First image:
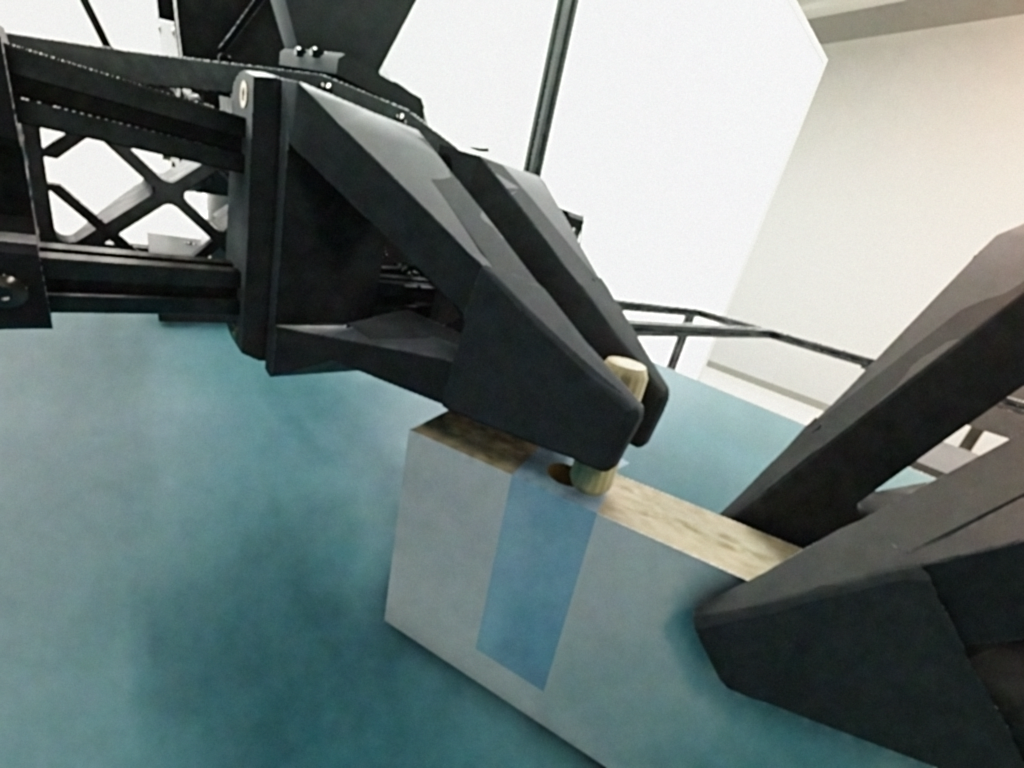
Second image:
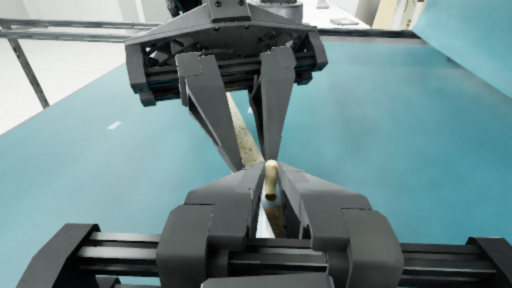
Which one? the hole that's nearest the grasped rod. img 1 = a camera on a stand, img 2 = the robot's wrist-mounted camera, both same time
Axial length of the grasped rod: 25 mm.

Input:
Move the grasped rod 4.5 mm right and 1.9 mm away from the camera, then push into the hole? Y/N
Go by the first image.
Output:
No. That move goes the wrong way. Move the grasped rod 4.5 mm left and 1.9 mm away from the camera. Then slide it straight in.
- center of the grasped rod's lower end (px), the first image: (588, 486)
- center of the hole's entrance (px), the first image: (567, 474)
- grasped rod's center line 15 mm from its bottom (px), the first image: (610, 414)
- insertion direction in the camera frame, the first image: [-0.21, 0.92, 0.34]
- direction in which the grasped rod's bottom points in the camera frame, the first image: [-0.20, 0.92, 0.33]
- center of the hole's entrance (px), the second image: (270, 196)
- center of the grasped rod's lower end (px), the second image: (270, 191)
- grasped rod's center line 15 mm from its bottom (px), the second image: (271, 174)
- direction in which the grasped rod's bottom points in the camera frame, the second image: [-0.01, 0.81, 0.59]
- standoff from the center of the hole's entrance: 0.3 mm
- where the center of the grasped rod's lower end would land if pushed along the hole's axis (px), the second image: (270, 191)
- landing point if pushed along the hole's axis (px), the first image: (588, 487)
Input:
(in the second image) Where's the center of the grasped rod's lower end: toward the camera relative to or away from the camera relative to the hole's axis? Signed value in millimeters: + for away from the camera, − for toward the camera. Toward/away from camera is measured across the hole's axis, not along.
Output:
+4.8
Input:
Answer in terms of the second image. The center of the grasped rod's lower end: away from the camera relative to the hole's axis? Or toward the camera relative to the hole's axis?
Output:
away
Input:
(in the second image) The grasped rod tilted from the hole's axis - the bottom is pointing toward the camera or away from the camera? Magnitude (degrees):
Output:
0.8° away
